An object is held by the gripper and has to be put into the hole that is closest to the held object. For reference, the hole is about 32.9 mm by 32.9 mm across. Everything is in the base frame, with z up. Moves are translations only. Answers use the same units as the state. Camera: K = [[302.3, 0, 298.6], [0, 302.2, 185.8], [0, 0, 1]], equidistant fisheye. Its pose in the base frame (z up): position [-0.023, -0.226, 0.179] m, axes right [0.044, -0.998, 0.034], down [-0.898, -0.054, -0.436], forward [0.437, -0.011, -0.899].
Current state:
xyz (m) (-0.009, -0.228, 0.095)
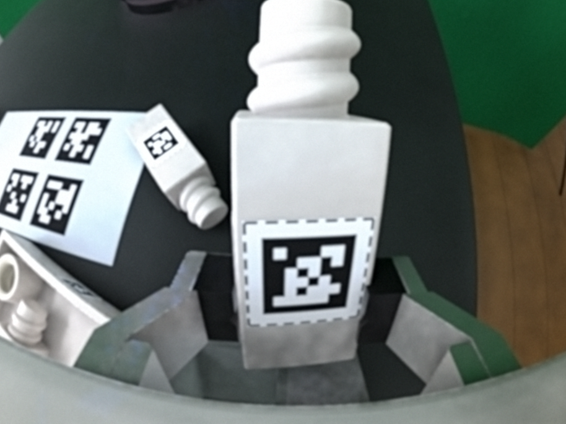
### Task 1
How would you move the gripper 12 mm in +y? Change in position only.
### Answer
(0.000, 0.012, 0.000)

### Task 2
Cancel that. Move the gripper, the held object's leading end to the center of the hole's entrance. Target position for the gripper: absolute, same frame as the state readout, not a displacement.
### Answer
(-0.028, -0.207, 0.085)
